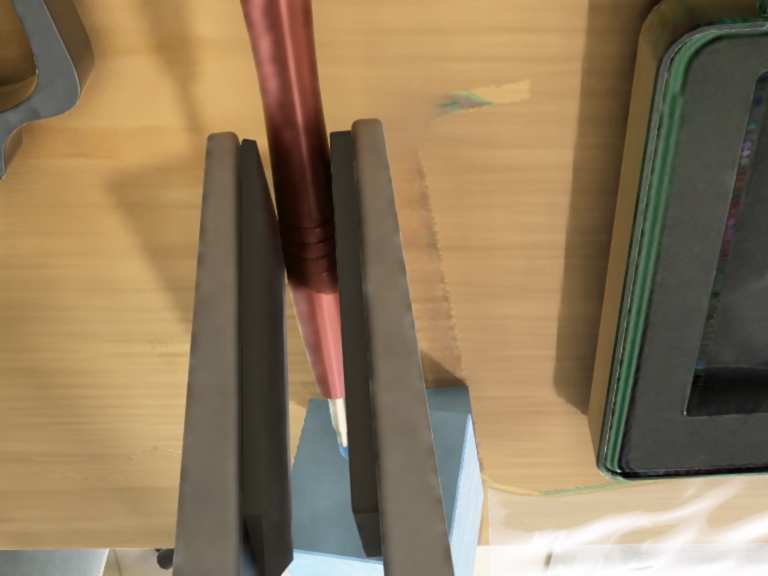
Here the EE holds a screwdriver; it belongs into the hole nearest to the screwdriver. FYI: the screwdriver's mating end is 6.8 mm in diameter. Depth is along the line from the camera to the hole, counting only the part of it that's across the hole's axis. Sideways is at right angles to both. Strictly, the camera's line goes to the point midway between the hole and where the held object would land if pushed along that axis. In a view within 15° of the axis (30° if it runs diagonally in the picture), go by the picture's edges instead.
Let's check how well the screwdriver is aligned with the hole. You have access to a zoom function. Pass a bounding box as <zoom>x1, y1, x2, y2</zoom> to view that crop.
<zoom>240, 350, 430, 540</zoom>
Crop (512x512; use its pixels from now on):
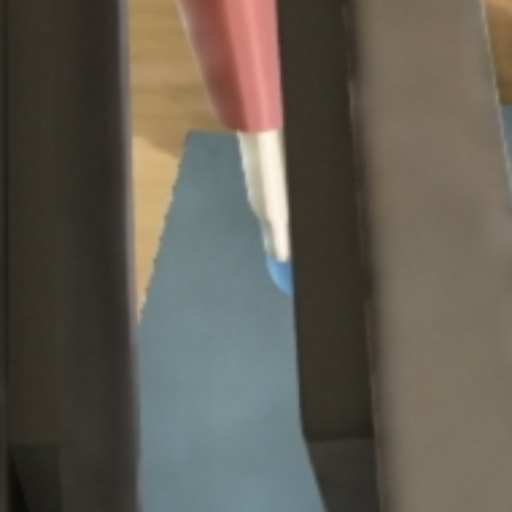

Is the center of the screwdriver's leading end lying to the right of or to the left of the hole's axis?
Left

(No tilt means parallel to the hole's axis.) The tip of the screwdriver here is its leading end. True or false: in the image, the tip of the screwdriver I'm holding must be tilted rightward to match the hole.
True

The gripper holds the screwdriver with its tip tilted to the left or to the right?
The tip is tilted to the left.

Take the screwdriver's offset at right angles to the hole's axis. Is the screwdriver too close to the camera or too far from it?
Too close

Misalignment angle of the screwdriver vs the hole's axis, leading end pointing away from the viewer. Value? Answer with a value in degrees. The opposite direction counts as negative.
-7

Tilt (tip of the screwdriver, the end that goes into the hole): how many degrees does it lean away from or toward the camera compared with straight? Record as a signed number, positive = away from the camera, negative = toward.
-7°
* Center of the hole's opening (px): [325, 248]
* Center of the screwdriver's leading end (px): [283, 264]
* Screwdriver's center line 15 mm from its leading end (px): [263, 136]
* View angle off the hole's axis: 28 deg
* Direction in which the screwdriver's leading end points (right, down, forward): [0.06, 0.71, 0.70]
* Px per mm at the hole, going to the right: 13.3

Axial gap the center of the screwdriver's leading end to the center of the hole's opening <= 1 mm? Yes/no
No
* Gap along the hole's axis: 5 mm
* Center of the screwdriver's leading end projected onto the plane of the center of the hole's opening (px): [296, 294]
